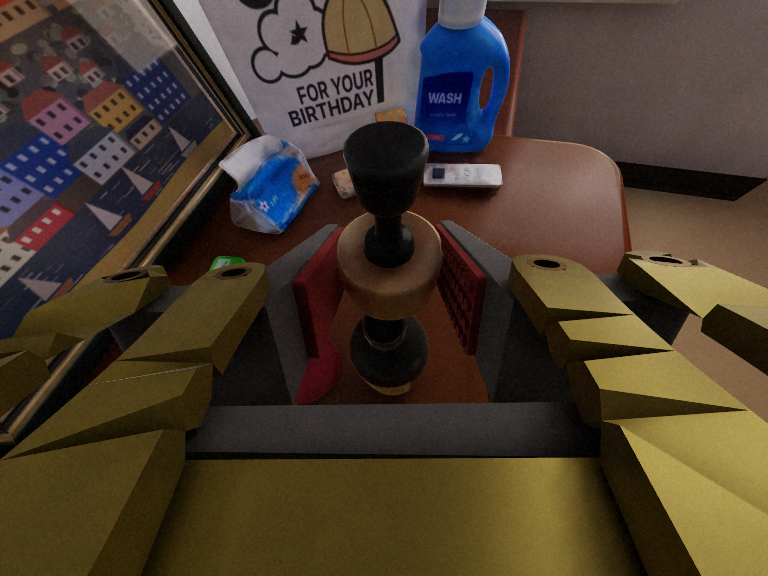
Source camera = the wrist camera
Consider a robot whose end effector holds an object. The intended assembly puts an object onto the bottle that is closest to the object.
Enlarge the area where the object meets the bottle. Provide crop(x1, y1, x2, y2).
crop(210, 100, 620, 510)
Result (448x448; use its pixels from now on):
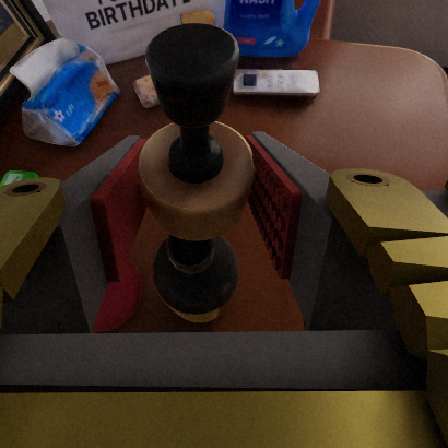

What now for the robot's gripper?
Swing the object's top 2 degrees left and 2 degrees toward the camera, pivoting on its lower end. Move the object 7 mm left and 9 mm away from the camera. Then guide it straight on.

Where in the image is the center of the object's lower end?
(196, 196)

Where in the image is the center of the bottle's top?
(189, 243)

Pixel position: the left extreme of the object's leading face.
(147, 203)

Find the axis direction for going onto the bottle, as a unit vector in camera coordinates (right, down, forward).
[0.07, 0.44, 0.89]

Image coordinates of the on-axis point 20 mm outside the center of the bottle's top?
(187, 232)

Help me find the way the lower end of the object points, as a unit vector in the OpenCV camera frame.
[0.04, 0.48, 0.87]

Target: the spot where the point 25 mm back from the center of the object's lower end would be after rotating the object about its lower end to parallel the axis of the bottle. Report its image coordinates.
(192, 157)

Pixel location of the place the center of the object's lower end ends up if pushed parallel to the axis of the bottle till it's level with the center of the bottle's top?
(202, 255)
